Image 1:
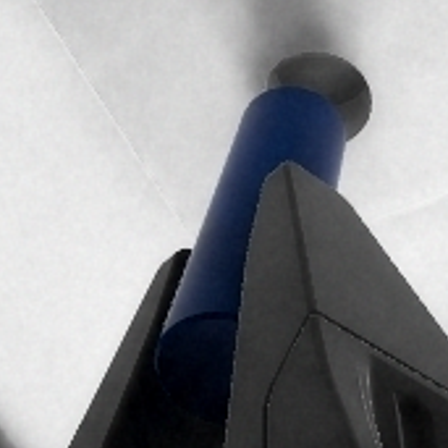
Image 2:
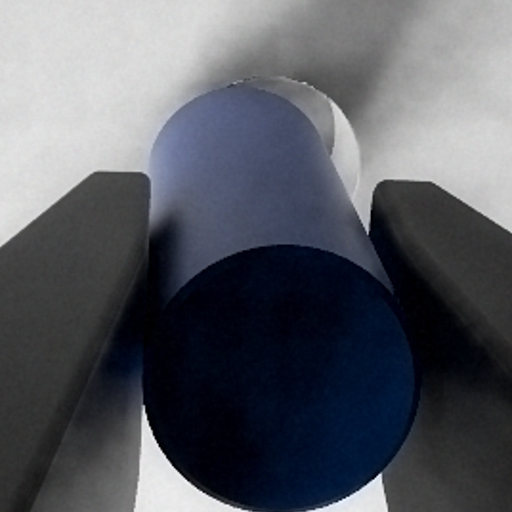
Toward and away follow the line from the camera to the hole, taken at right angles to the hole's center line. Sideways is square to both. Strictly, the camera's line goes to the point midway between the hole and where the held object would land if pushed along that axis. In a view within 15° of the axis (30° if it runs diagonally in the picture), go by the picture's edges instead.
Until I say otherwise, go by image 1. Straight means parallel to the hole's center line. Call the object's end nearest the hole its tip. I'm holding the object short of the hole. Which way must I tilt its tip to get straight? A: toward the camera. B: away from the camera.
B

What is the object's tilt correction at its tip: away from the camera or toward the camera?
The tip needs 2° away from the camera.

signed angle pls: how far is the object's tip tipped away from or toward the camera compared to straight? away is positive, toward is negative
-2°

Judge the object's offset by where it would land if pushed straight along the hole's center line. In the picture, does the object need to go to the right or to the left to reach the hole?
It needs to go to the right.

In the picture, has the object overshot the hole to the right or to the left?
It has overshot to the left.

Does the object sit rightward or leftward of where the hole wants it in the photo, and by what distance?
Leftward, 2.6 mm

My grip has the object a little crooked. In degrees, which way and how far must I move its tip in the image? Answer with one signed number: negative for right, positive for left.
2°

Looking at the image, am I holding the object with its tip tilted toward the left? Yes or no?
No

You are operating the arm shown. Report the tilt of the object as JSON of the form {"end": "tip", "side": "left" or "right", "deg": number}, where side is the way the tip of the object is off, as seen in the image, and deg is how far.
{"end": "tip", "side": "right", "deg": 2}

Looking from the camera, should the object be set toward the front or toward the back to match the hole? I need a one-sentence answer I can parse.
It should be set toward the front.

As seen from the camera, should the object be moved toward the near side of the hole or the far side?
near
